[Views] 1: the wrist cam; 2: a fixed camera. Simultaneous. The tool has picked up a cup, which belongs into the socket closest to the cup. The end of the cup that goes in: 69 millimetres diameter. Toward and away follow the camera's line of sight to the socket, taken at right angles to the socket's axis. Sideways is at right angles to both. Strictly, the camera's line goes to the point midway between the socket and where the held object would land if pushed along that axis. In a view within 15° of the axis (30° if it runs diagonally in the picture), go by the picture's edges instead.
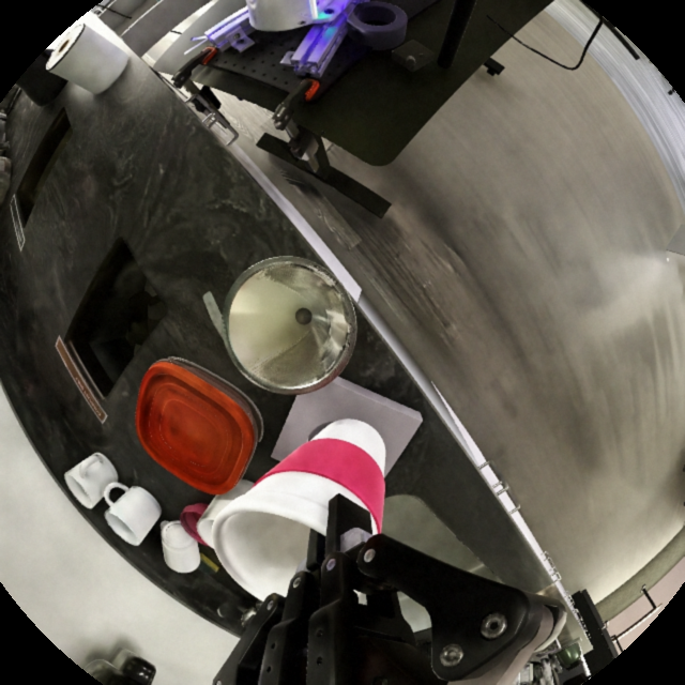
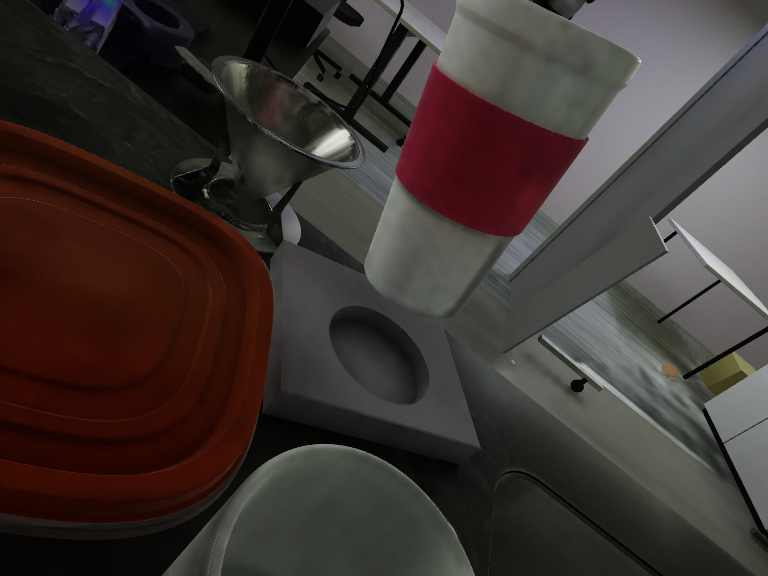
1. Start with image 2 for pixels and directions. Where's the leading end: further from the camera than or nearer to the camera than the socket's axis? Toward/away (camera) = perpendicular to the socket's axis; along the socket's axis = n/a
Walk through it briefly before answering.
Image 2: leading end at (413, 284), socket at (381, 352)
Image 1: leading end at (351, 450), socket at (338, 449)
Let g be the gap along the axis, d the offset away from image 2's camera, and s the offset to the right in image 2
s ≈ -13.9 mm
In image 2 it looks 44.4 mm out along the axis: 0.82 g + 0.57 d + 0.02 s = 44.4
In image 1 it looks -1.0 mm out along the axis: 0.57 g - 0.5 d + 0.65 s = -1.0
Solving: g = 36.6 mm, d = 25.7 mm
So: further
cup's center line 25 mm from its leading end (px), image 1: (345, 462)
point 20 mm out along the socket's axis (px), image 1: (337, 460)
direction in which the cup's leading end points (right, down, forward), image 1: [0.24, -0.06, 0.97]
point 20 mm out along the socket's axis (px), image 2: (400, 331)
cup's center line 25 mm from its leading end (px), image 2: (430, 252)
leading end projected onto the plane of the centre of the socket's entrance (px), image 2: (380, 321)
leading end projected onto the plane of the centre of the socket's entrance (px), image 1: (352, 431)
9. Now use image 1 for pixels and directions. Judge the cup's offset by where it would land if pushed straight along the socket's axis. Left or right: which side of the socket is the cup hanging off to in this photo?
right
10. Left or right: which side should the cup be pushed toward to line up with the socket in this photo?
left
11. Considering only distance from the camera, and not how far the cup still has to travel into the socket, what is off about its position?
It is too close to the camera
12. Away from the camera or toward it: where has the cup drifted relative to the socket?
Toward it
